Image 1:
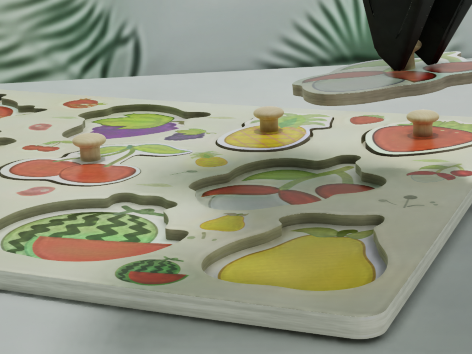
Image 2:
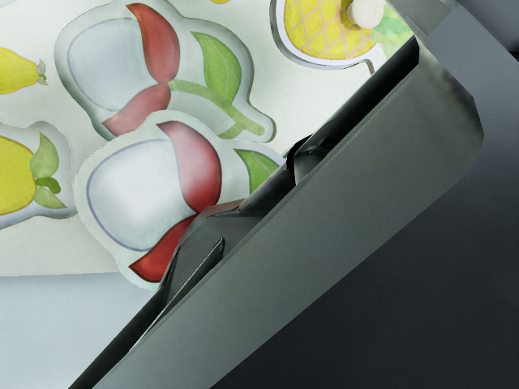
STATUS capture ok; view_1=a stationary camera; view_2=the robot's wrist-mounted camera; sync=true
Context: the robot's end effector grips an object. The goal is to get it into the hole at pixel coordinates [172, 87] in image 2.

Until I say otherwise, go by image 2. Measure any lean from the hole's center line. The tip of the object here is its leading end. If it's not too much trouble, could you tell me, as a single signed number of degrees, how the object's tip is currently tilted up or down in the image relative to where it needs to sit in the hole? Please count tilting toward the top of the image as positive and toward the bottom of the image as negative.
-5°
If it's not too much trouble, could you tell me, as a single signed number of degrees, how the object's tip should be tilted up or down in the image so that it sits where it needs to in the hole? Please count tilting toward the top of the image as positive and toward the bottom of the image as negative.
+5°
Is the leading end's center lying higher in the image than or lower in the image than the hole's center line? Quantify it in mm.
lower, 38 mm
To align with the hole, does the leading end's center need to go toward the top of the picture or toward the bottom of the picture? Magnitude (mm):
up, 38 mm
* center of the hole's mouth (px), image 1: (285, 181)
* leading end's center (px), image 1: (393, 82)
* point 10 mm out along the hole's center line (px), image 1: (284, 153)
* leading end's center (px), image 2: (208, 217)
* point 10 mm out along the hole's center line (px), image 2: (179, 87)
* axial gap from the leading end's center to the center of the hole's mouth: 36 mm
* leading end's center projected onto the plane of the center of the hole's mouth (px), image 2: (179, 196)
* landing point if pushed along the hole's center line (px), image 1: (392, 186)
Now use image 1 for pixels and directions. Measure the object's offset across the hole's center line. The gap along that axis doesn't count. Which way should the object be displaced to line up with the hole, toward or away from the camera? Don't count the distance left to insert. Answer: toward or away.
away
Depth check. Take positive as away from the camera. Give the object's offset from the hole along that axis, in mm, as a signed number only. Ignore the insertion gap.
-7
